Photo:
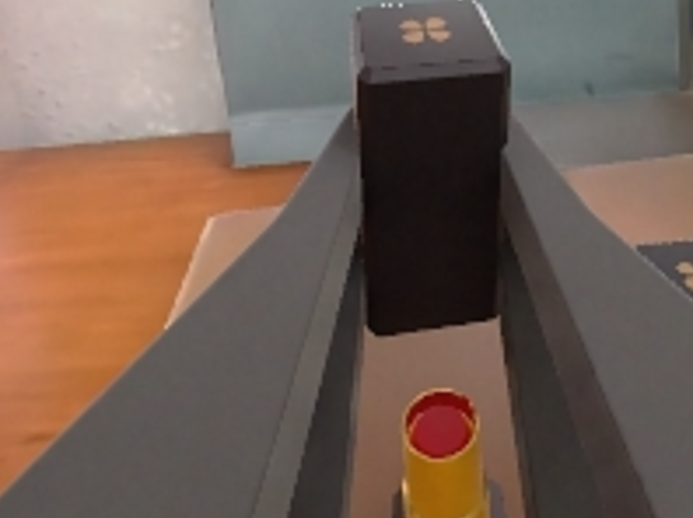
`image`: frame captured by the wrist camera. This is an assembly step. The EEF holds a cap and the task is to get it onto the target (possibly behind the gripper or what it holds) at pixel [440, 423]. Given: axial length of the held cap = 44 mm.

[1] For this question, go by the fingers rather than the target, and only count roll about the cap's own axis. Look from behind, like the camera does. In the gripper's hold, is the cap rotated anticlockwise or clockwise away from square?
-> It's rotated anticlockwise by 8 degrees.

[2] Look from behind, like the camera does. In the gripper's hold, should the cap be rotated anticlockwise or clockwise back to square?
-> It should be rotated clockwise by 8 degrees.

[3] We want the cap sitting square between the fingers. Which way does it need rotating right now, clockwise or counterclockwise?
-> It needs rotating clockwise, by 8°.

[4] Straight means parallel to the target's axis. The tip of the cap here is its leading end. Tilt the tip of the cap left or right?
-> Right

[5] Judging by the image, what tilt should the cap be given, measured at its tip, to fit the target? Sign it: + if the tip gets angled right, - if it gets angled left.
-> 3°

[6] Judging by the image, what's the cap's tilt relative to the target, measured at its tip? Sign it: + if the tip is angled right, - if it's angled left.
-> -3°

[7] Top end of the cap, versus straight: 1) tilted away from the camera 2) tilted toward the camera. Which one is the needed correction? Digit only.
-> 1

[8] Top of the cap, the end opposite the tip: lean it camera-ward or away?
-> Away

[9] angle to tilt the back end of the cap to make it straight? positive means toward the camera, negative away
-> -11°
